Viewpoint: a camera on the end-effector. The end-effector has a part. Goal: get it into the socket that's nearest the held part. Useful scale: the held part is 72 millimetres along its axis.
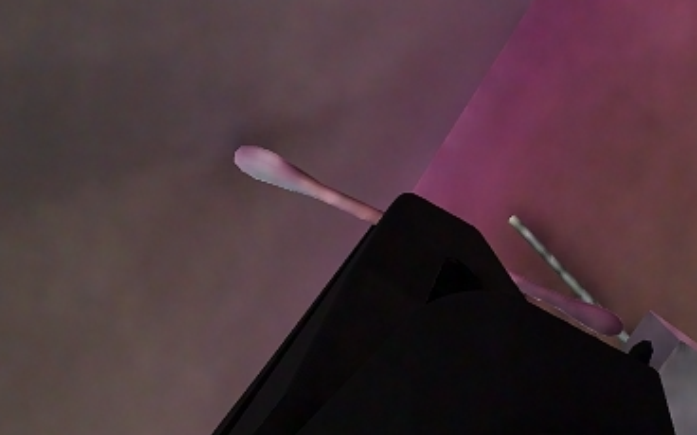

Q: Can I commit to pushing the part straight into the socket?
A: Not yet. Swing the part's rear end 8 degrees up in the image and 11 degrees farther from the camera, pivoting on its leading end. Shift the part 2.7 mm down in the image and 9.2 mm closer to the camera. Then push it straight in.
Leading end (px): (620, 329)
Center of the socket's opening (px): (636, 361)
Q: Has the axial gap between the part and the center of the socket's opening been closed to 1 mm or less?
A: Yes
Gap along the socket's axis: 0.4 mm
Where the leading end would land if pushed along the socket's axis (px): (622, 331)
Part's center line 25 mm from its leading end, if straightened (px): (505, 249)
